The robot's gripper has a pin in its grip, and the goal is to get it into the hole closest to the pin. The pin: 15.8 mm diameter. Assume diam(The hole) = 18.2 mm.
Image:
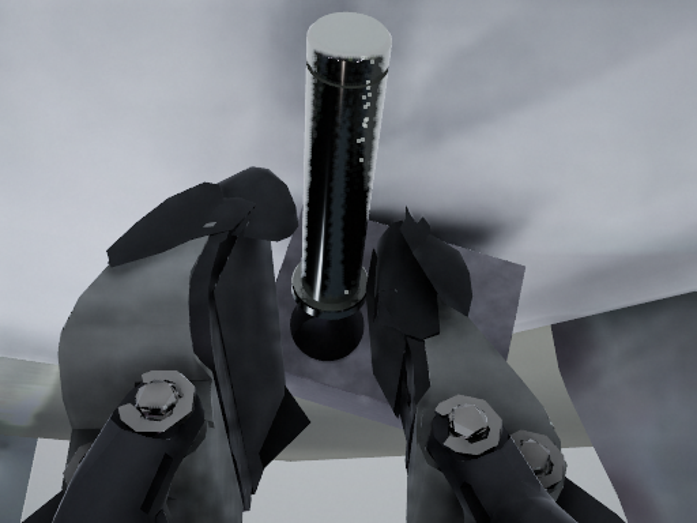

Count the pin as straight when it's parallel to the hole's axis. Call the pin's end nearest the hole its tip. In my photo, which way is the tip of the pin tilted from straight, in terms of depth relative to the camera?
Toward the camera

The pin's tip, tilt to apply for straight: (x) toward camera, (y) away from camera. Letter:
y
